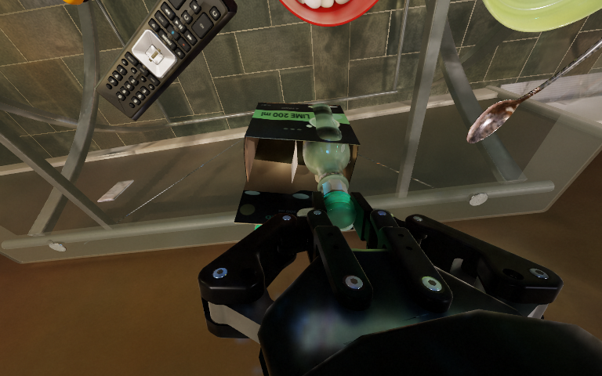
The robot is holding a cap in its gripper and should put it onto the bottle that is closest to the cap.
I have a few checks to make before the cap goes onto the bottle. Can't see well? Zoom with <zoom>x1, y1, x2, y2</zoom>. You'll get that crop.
<zoom>300, 140, 400, 240</zoom>
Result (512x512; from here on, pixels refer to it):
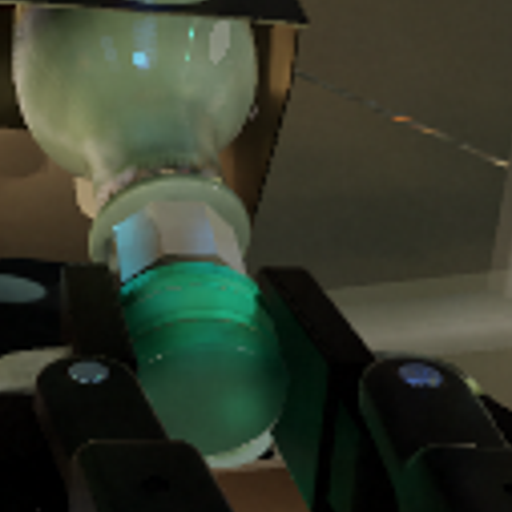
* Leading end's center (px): (184,323)
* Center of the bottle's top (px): (182,302)
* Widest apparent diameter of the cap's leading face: 171 px
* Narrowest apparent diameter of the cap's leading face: 119 px
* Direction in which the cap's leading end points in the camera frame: [-0.01, -0.65, 0.76]
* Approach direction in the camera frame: [-0.01, -0.64, 0.77]
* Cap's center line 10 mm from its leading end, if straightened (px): (193,371)
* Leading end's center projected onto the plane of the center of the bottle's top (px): (181,310)

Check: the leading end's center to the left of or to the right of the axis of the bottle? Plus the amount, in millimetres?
0.4 mm left

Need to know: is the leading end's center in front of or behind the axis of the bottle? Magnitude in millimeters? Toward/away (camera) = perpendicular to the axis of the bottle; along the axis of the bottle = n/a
1.7 mm behind
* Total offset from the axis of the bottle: 1.7 mm
